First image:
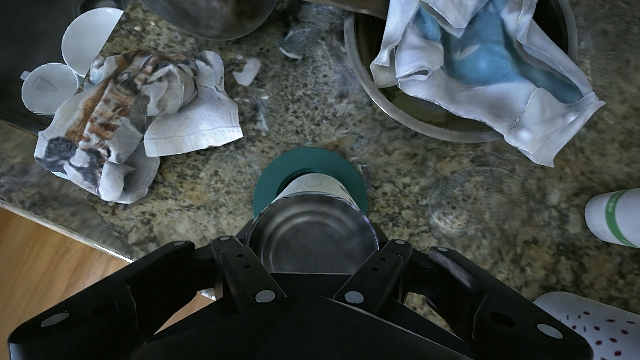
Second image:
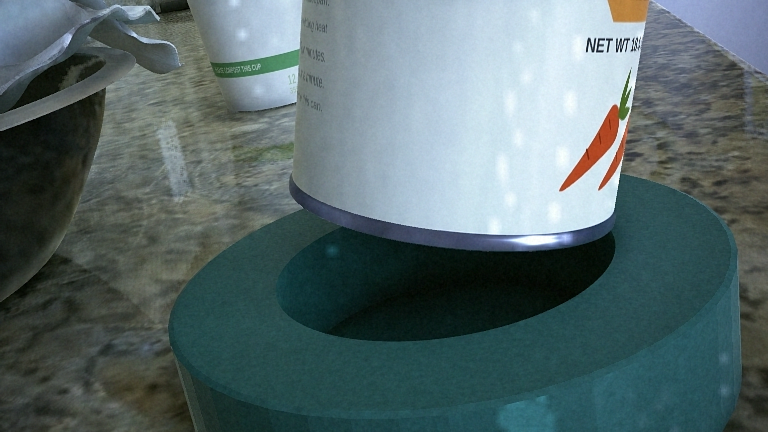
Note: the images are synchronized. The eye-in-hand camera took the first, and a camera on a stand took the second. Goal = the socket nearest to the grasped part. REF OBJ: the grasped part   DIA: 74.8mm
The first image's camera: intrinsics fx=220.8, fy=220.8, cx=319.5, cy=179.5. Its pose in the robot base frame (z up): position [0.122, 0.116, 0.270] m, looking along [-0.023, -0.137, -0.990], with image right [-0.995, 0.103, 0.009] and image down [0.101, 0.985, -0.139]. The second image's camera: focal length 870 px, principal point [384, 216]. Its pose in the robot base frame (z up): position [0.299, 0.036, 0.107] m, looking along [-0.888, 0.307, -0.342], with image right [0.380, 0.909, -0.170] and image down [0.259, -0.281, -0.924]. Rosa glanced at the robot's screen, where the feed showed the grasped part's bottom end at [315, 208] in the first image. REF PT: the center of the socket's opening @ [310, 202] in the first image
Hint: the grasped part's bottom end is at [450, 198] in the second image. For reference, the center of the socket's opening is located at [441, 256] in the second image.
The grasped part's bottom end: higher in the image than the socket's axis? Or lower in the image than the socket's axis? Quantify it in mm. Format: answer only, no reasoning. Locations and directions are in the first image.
6 mm lower
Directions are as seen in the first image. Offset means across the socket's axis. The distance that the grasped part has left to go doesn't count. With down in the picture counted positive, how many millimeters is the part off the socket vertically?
6 mm
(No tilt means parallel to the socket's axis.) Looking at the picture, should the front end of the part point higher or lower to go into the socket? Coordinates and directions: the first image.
lower
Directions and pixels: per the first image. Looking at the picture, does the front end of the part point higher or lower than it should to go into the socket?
higher
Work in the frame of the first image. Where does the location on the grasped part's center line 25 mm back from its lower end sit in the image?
[315, 215]
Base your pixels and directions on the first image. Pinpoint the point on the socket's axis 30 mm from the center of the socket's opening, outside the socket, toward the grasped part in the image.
[309, 201]
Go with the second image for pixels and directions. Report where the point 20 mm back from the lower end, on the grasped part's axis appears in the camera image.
[459, 113]
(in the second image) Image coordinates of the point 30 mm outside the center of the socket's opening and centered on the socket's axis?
[421, 130]
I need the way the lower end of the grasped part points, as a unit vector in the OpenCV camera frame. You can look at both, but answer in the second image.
[-0.08, 0.96, 0.28]
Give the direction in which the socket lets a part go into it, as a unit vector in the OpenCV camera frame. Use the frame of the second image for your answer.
[0.17, 0.92, 0.34]
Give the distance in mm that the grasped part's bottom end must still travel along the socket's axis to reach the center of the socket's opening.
11 mm
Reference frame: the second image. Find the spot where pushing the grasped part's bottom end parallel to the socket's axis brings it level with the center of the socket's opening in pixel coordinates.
[456, 240]
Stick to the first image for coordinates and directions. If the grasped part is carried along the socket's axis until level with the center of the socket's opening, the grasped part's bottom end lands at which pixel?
[315, 208]
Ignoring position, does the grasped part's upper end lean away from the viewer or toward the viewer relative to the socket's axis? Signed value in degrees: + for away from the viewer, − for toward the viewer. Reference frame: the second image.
4
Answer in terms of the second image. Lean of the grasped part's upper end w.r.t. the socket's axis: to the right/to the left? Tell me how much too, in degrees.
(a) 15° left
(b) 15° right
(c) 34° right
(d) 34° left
b
